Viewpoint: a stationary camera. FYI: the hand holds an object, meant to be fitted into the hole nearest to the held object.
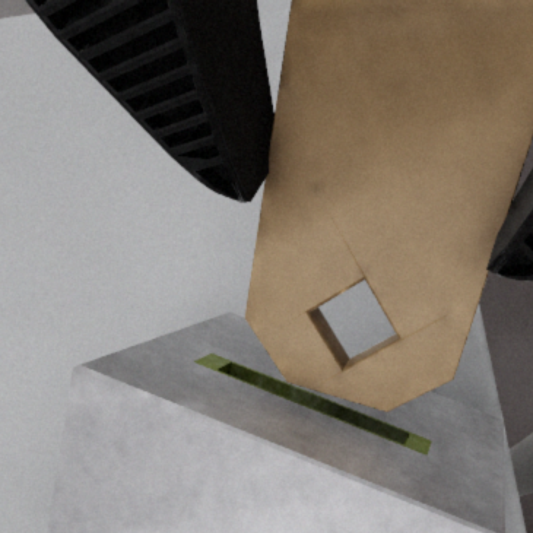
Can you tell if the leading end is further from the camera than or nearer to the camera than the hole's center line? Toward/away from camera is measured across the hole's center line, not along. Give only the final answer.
Nearer
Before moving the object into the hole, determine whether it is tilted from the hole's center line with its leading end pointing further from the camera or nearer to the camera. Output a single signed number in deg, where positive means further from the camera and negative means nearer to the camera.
5.4
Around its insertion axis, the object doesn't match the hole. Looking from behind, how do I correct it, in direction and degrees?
Clockwise by 2.8°
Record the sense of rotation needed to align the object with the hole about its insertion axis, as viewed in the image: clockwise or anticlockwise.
clockwise
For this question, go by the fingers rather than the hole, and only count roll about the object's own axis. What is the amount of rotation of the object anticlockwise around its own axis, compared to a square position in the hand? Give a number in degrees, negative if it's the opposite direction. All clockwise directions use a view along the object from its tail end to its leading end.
1.4
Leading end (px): [340, 391]
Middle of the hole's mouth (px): [315, 402]
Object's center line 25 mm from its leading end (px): [374, 248]
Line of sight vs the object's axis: 66.5°
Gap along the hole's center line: 5.2 mm
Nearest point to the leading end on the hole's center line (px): [323, 376]
